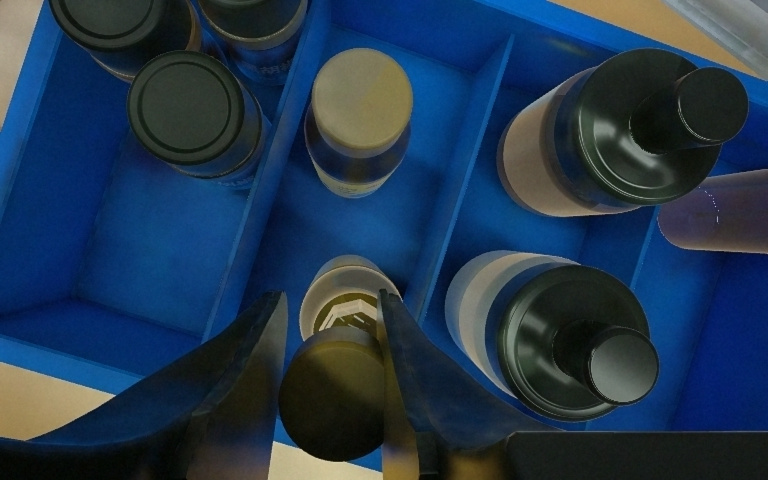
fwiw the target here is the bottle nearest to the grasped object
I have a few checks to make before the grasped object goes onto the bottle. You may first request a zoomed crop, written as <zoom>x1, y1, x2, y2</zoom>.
<zoom>240, 240, 480, 480</zoom>
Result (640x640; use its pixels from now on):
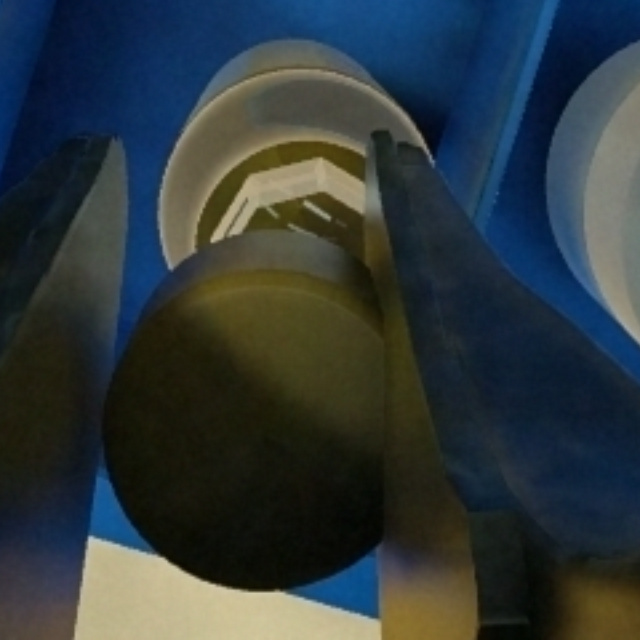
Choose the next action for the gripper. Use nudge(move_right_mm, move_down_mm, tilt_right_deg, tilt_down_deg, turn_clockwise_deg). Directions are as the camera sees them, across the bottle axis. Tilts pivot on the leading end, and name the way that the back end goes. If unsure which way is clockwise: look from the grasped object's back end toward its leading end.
nudge(3.9, -6.5, 1, -1, 0)
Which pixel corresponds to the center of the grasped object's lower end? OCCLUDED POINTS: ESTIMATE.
[270, 370]
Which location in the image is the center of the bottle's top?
[309, 280]
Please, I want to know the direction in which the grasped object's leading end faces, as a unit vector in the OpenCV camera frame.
[-0.05, -0.03, 1.00]
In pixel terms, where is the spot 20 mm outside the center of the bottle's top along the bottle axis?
[315, 327]
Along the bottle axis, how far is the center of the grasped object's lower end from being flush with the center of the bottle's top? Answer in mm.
Can't tell exactly when looking along the axis: about 1 to 18 mm. A side view would settle it.
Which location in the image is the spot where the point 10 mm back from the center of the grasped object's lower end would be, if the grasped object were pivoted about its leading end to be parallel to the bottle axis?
[270, 400]
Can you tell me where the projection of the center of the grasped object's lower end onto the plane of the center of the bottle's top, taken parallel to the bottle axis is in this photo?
[271, 344]
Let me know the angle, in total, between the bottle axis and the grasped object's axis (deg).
1
